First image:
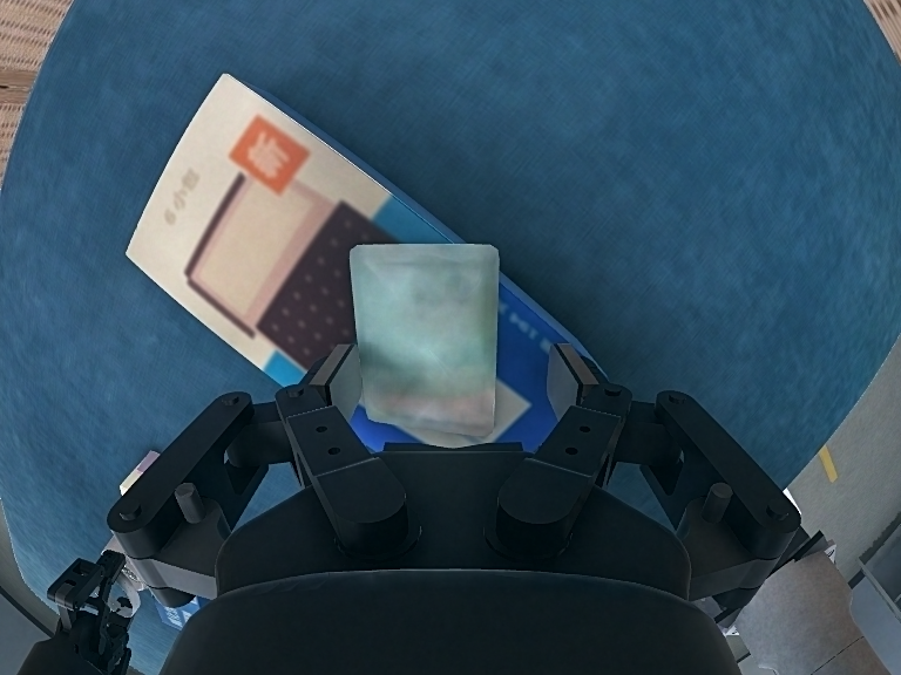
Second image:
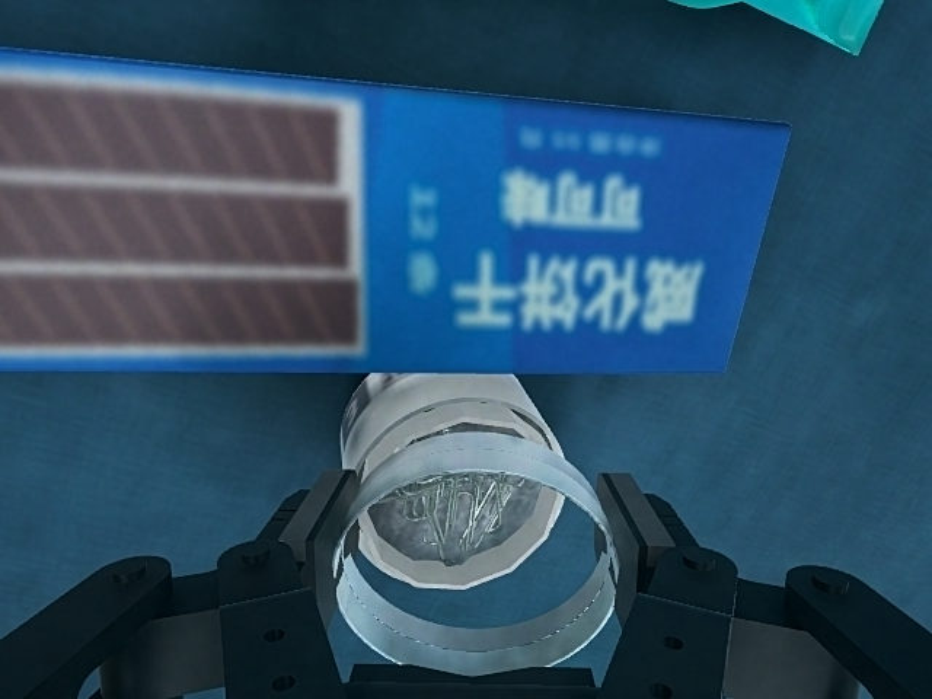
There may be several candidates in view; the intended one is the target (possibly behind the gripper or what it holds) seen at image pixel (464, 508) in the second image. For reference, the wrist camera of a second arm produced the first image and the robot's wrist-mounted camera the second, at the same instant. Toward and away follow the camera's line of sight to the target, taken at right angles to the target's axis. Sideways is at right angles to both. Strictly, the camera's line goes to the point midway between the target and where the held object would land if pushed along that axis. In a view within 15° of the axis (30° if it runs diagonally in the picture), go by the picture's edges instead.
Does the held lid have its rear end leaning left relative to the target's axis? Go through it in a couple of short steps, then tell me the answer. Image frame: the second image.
Leading end at (475, 539)
10 mm back along its center line: (475, 573)
If it were straight, that would be at (486, 570)
The difference has a component of 11.5 px left
At about 4.85 px/mm, that's 11.5 / 4.85 = 2.4 mm
Its rear end leans asin(2.4 / 10) = 14° that way, so its leading end points right
=> Yes
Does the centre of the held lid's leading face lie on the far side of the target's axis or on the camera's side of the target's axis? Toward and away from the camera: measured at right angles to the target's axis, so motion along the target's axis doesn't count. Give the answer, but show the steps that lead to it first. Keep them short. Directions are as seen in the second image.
The second image: leading end at (475, 539), target at (464, 508)
The first image: leading end at (117, 585), target at (122, 573)
Let g be the gap along the axis, d the offset away from the second image's camera, and s the offset to the right in the second image
s ≈ 0.1 mm
In the second image it looks 7.0 mm out along the axis: 0.62 g + 0.78 d = 7.0
In the first image it looks 13.1 mm out along the axis: 0.93 g + 0.27 d + 0.23 s = 13.1
Solving: g = 14.9 mm, d = -2.9 mm
=> Camera's side
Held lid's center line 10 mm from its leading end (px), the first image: (111, 590)
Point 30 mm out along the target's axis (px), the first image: (108, 595)
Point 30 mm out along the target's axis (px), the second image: (495, 598)
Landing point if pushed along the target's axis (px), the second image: (461, 499)
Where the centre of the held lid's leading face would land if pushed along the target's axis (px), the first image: (124, 574)
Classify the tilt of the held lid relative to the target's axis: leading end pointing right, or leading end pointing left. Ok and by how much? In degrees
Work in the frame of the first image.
Right, 11°
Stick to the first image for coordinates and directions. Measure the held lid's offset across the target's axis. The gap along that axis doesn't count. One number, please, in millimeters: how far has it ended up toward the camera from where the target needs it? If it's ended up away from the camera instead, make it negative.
+2.0 mm
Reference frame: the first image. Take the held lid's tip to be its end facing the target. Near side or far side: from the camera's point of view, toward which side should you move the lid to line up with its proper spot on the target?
Far side
